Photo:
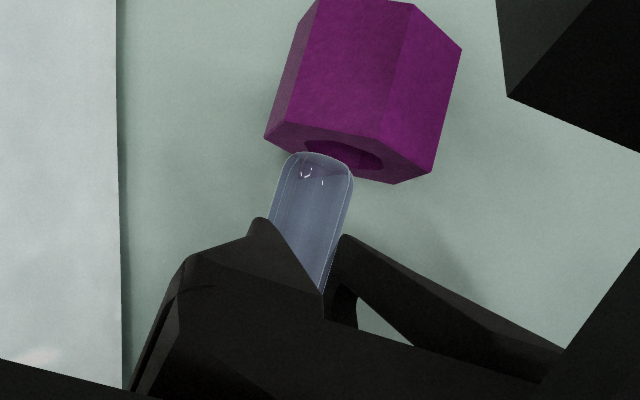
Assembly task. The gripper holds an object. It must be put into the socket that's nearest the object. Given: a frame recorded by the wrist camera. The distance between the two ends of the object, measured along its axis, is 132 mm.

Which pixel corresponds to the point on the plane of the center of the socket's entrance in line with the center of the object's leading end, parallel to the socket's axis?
(325, 153)
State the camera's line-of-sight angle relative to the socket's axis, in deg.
74.8°
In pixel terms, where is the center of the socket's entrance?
(344, 155)
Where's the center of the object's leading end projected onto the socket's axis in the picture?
(342, 159)
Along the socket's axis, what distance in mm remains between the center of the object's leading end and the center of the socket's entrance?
1 mm
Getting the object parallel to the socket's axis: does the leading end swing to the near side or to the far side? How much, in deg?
far side, 0.8°
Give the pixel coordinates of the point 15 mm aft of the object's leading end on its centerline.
(307, 214)
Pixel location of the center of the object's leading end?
(324, 157)
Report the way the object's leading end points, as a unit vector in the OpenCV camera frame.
[0.28, -0.94, 0.18]
